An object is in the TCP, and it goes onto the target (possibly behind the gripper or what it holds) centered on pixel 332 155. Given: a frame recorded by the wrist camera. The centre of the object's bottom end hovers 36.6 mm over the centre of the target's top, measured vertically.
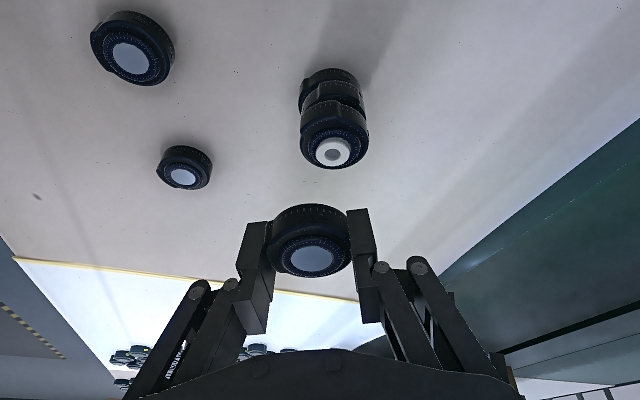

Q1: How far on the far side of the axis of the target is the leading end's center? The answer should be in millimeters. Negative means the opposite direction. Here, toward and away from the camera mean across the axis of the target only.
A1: 2.2
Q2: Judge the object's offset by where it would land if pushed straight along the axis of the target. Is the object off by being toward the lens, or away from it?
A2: Away from the lens, 2.2 mm.
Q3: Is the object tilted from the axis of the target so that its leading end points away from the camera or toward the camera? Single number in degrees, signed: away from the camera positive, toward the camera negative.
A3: 8
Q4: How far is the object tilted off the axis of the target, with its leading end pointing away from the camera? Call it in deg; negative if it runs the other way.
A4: 8
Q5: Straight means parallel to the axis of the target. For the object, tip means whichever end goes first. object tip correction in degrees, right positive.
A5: 2
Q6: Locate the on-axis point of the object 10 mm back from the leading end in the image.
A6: (309, 254)
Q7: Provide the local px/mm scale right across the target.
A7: 2.4
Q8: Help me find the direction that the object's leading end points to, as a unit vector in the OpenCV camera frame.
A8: [-0.02, -0.69, 0.72]
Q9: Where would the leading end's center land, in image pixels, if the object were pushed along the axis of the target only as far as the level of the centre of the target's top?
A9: (311, 158)
